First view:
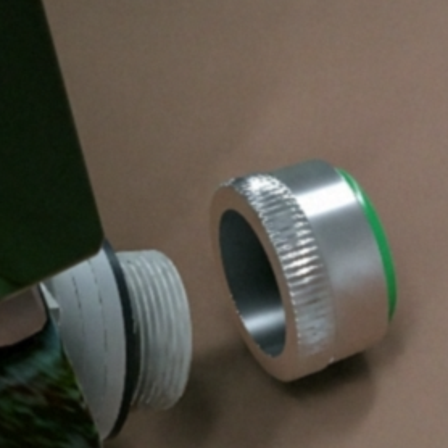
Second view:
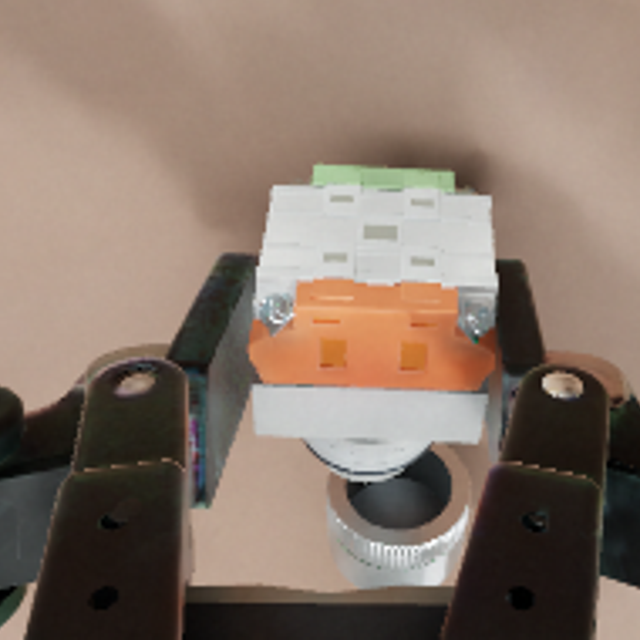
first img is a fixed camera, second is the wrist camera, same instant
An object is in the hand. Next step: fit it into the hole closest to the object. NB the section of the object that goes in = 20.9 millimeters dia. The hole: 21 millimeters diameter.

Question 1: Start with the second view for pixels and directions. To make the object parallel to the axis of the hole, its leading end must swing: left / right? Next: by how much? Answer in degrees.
Right, 1 degree
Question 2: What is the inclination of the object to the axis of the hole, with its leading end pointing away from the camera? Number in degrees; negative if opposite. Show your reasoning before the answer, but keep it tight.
If it were straight, the object would be seen about 45° from end-on
It's seen about 30° from end-on
Its rear end leans 45 - 30 = 15° closer to the camera, so its leading end points farther from the camera
Final answer: +15
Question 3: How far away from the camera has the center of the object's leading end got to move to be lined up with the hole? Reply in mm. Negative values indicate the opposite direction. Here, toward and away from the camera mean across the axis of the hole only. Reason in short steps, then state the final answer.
The second view: leading end at (367, 428), hole at (399, 483)
The first view: leading end at (160, 329), hole at (251, 283)
Let g be the gap along the axis, d the offset away from the second view's camera, and s the offset to the right in the second view
s ≈ -6.6 mm
In the second view it looks 8.9 mm out along the axis: 0.67 g + 0.74 d + 0.02 s = 8.9
In the first view it looks 13.1 mm out along the axis: 0.95 g + 0.17 d + 0.25 s = 13.1
Solving: g = 15.9 mm, d = -2.2 mm
Final answer: +2.2
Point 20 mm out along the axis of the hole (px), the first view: (115, 329)
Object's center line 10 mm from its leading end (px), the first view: (88, 335)
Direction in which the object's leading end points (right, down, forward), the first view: [0.86, -0.05, 0.51]
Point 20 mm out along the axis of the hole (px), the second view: (403, 404)
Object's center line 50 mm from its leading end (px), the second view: (379, 253)
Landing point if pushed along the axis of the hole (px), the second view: (365, 491)
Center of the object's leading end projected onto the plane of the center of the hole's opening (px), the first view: (270, 291)
